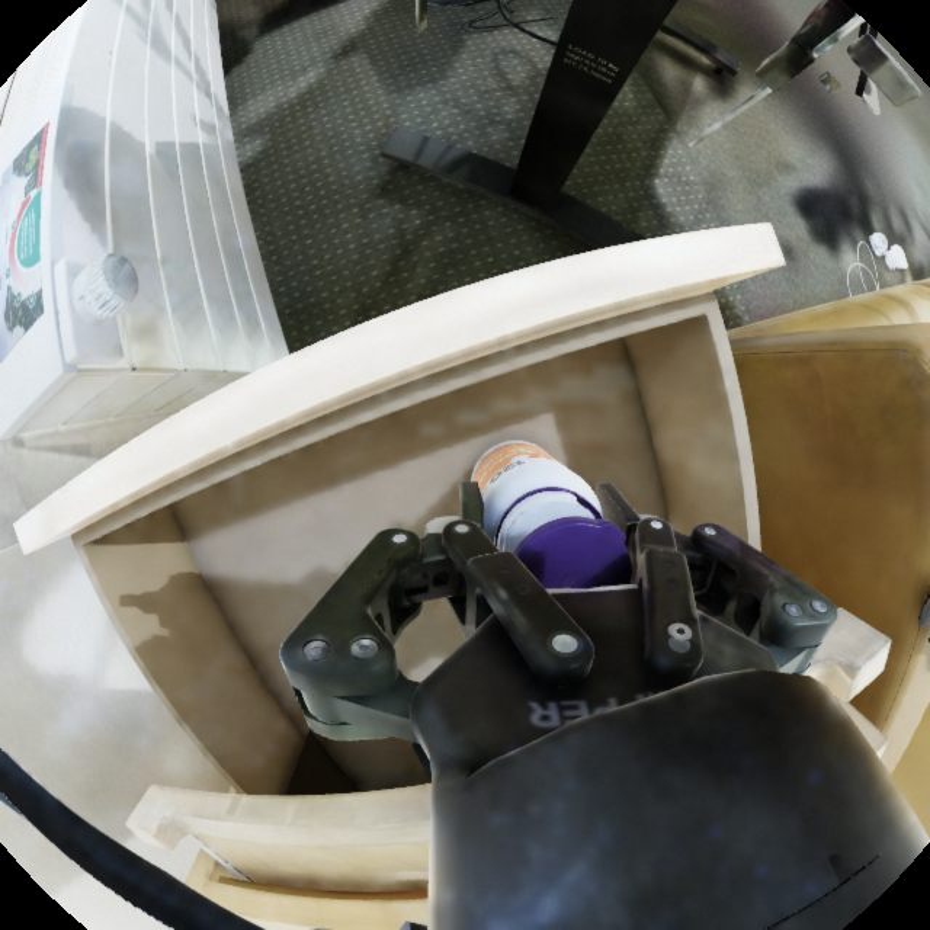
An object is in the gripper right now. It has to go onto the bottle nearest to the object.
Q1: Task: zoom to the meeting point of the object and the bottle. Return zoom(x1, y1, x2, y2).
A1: zoom(410, 410, 640, 640)
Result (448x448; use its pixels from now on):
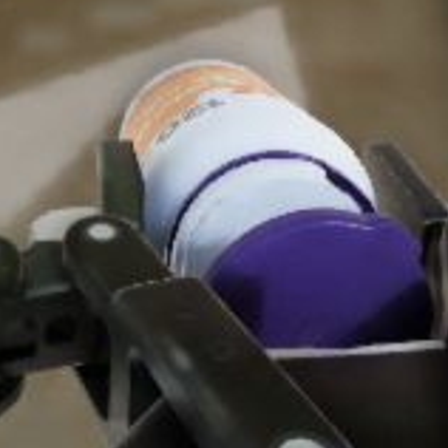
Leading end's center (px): (311, 324)
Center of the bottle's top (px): (282, 274)
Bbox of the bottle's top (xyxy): [184, 177, 375, 361]
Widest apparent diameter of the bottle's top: 199 px
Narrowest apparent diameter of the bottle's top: 177 px
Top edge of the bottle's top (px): (288, 176)
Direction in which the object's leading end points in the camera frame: [-0.04, -0.17, 0.98]
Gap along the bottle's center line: 19.7 mm
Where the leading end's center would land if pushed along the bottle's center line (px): (282, 277)
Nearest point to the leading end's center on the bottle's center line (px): (312, 321)
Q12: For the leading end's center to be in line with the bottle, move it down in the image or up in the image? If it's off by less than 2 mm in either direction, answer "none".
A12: none
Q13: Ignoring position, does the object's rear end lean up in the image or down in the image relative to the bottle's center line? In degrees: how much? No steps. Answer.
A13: 0°
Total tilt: 1°
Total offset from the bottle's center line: 0.5 mm
